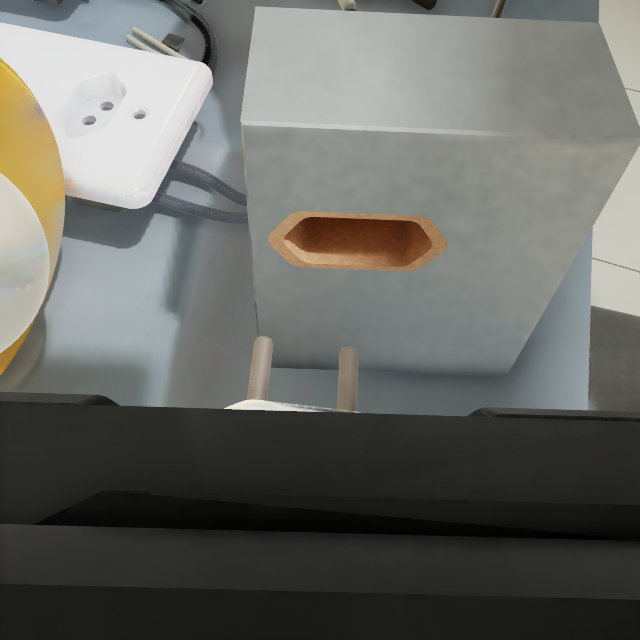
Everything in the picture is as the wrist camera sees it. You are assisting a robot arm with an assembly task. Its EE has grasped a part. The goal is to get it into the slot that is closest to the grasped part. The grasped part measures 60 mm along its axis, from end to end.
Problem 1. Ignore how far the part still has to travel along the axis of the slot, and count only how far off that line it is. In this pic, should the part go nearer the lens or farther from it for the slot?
Farther

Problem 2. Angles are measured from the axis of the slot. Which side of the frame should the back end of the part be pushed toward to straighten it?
Right

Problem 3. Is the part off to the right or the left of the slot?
It's off to the left.

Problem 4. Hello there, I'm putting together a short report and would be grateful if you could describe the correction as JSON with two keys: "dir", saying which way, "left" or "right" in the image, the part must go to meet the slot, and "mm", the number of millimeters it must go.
{"dir": "right", "mm": 12}
